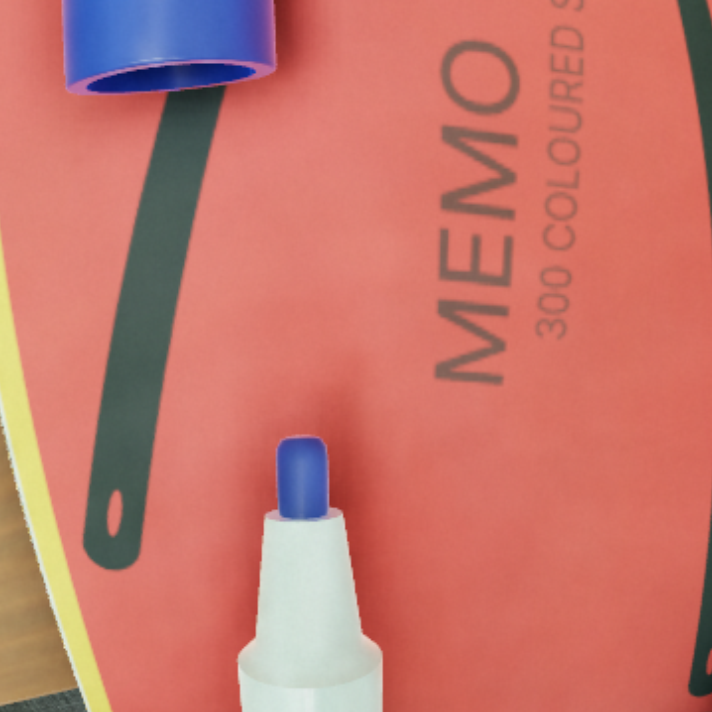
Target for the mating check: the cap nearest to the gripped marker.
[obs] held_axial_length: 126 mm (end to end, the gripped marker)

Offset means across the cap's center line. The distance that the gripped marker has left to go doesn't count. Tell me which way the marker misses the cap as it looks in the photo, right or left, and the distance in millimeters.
Right, 8.0 millimeters

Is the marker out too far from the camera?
No

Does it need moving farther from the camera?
Yes.

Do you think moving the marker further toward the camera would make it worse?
Yes

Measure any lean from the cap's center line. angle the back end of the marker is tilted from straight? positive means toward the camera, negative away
+18°

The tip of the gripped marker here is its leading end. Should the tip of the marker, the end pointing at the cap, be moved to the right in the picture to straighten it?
No
